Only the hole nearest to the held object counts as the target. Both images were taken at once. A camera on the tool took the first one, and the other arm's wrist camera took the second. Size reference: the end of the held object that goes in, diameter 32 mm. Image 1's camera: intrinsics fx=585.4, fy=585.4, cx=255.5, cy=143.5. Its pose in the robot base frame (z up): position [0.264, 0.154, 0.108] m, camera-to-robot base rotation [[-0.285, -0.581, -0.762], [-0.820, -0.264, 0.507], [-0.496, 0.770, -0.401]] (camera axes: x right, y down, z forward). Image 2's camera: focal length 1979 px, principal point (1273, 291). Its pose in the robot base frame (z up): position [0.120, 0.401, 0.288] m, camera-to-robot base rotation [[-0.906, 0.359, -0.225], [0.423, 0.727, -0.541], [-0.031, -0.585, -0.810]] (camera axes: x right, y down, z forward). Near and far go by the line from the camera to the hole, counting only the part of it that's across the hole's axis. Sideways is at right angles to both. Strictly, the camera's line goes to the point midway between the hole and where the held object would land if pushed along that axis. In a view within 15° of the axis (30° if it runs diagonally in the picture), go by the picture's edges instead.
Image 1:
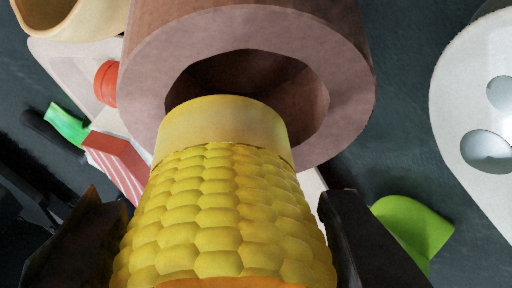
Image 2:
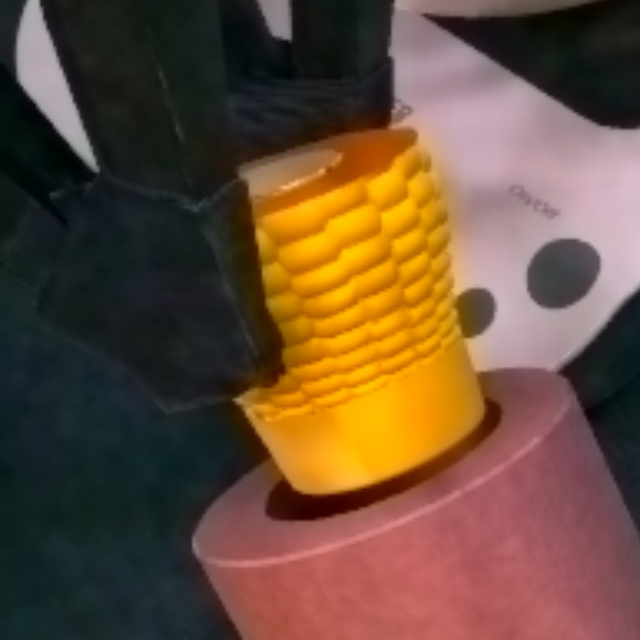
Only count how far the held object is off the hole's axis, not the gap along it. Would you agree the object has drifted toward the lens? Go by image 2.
Yes
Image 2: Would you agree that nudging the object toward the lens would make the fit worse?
Yes
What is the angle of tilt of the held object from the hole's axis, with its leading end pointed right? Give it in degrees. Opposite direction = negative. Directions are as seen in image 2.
-1
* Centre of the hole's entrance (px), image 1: (247, 109)
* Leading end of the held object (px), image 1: (222, 135)
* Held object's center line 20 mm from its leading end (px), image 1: (223, 221)
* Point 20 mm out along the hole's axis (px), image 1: (250, 193)
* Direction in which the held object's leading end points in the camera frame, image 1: [-0.04, -0.80, 0.60]
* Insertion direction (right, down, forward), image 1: [-0.04, -0.79, 0.61]
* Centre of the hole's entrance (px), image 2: (385, 457)
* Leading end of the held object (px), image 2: (391, 447)
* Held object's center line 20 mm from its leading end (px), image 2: (330, 315)
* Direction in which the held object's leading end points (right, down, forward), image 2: [0.24, 0.90, 0.38]
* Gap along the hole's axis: 3 mm
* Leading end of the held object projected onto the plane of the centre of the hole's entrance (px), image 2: (400, 466)
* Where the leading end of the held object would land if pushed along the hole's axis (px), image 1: (222, 123)
